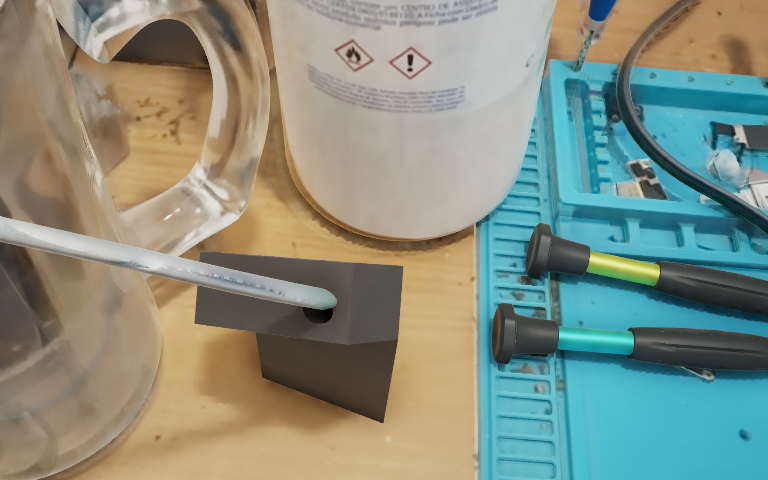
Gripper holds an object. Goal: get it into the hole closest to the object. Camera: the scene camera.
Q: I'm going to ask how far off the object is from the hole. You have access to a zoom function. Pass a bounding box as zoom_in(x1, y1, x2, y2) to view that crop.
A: zoom_in(200, 240, 400, 440)
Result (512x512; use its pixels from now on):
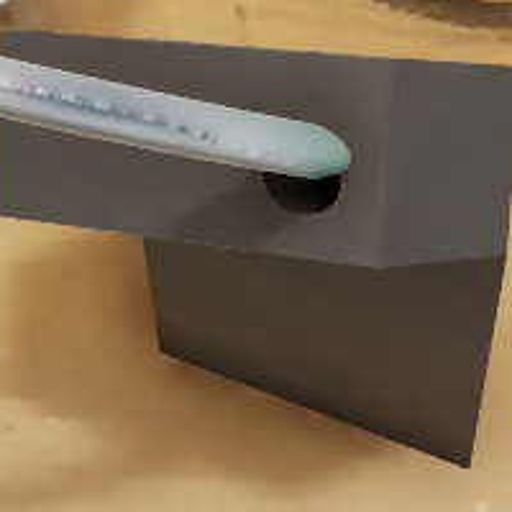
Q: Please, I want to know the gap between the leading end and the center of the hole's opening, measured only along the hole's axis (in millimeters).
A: 1.6 mm
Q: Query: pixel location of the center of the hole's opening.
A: (301, 178)
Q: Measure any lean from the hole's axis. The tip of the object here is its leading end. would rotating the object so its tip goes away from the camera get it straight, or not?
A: yes
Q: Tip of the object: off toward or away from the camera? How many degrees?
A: Toward, 5°
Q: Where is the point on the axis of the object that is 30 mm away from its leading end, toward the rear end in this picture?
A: (76, 103)
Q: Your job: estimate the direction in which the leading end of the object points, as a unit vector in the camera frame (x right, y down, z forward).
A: [0.55, 0.19, 0.81]
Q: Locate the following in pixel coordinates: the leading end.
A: (330, 155)
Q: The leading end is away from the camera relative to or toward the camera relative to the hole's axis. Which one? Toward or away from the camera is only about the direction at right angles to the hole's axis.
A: toward
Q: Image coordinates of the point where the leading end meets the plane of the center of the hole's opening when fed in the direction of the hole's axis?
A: (340, 155)
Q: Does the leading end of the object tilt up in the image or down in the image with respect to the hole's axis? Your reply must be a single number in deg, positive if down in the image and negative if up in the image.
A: 8
